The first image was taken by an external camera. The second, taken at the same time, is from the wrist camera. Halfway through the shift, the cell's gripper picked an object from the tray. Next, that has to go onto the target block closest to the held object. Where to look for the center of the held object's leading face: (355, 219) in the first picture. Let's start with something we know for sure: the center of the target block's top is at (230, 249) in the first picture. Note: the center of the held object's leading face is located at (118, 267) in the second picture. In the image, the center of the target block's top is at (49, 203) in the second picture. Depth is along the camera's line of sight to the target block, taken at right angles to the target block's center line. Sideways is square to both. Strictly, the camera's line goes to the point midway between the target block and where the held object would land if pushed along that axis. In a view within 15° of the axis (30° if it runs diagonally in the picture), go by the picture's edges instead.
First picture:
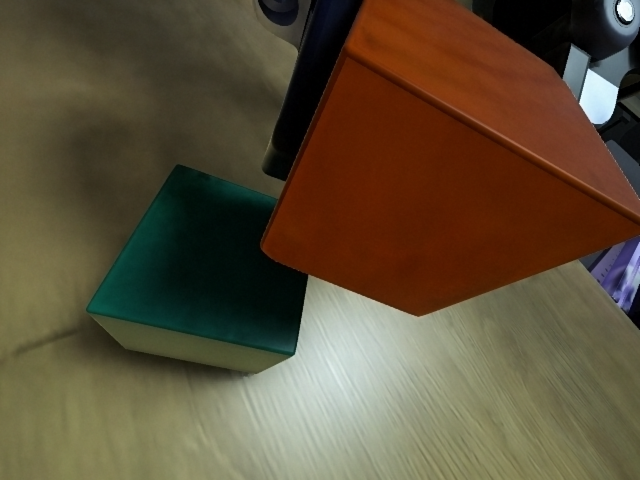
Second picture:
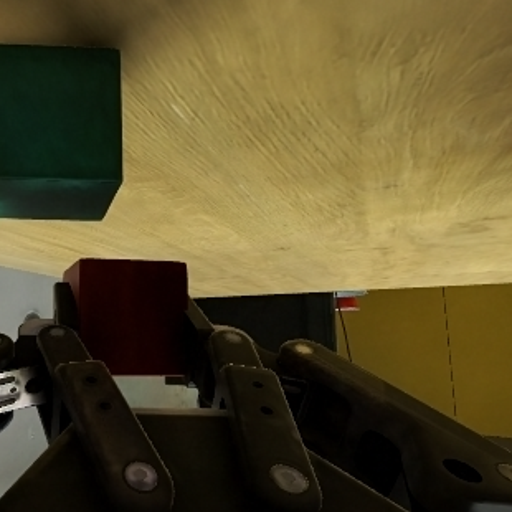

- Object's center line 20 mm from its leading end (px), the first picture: (404, 163)
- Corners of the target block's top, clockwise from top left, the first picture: (176, 160), (320, 212), (296, 357), (80, 311)
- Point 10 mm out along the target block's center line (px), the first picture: (234, 232)
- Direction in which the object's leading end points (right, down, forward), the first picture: [-0.37, 0.47, 0.80]
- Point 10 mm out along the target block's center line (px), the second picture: (49, 228)
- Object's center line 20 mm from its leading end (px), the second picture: (118, 319)
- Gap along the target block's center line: 26.0 mm
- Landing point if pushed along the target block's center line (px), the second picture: (118, 201)
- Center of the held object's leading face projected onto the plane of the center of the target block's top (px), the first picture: (317, 262)

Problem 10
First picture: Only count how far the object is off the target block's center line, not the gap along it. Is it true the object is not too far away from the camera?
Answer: No

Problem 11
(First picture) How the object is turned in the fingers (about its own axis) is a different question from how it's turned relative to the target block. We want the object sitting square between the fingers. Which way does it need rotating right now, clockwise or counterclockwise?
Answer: It needs rotating counterclockwise, by 6°.

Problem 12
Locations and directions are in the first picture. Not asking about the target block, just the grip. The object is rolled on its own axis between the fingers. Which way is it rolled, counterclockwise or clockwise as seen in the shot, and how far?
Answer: Clockwise, 6°

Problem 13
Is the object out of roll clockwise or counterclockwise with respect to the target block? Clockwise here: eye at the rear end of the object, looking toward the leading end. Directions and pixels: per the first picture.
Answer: Clockwise

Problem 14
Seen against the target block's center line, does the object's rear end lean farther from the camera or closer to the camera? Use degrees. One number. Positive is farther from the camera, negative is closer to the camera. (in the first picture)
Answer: -1

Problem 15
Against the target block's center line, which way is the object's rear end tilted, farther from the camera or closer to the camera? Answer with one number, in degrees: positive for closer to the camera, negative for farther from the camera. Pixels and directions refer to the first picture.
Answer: 1

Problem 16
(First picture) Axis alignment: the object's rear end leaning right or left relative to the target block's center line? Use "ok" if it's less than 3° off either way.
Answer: ok

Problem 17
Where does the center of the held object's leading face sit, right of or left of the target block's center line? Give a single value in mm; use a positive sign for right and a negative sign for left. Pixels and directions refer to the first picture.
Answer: 25.0

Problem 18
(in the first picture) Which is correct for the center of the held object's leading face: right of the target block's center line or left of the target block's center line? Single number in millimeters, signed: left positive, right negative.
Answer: -25.0
